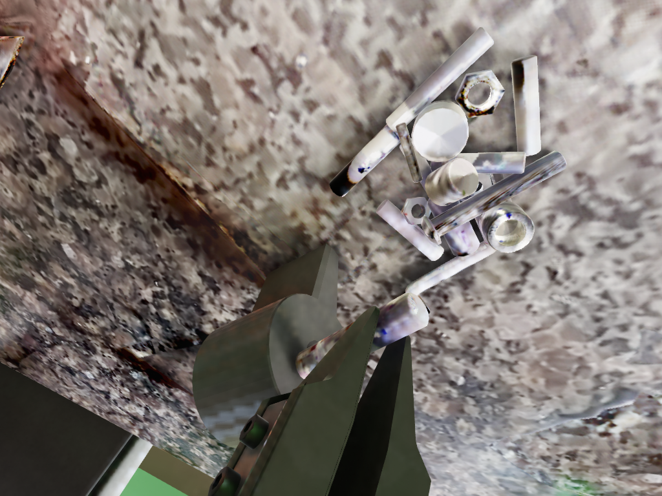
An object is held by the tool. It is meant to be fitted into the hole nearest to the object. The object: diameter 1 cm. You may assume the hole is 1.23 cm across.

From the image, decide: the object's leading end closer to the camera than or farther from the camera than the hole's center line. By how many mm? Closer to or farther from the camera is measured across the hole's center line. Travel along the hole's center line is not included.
Closer, 9.6 mm
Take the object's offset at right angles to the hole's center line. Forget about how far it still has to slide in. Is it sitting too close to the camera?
Yes
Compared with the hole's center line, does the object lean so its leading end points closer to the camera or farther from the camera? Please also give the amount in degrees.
Farther, 6 deg
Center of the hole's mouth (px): (317, 357)
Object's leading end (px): (305, 366)
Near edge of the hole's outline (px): (307, 360)
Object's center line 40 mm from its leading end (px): (404, 315)
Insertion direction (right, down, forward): [-0.79, 0.39, 0.48]
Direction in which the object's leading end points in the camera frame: [-0.69, 0.51, 0.52]
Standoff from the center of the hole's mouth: 1.6 mm
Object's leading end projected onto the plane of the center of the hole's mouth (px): (302, 368)
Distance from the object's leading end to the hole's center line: 9.8 mm
